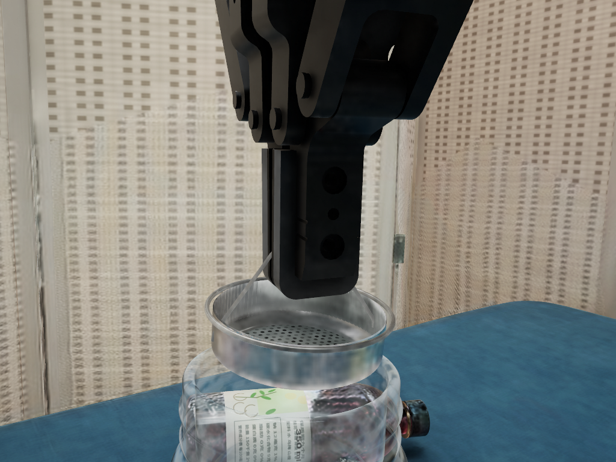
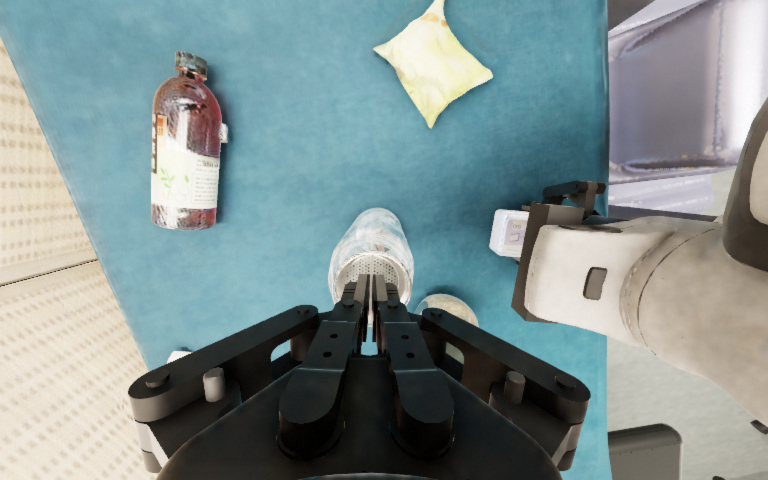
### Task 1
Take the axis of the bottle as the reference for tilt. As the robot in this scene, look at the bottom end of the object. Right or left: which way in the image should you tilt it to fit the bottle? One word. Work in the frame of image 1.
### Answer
right
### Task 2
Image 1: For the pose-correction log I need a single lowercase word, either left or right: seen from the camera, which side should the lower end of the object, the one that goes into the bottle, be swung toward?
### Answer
right
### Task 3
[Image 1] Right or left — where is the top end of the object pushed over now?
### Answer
It is pushed over to the right.
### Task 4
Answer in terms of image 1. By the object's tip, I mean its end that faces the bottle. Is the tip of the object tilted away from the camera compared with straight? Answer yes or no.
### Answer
yes
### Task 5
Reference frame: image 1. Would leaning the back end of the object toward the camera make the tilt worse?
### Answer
Yes
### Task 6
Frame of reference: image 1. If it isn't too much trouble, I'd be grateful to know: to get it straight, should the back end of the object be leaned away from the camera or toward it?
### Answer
Away
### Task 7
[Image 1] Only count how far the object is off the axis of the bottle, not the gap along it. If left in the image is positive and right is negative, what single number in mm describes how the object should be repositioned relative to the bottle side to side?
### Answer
+1 mm
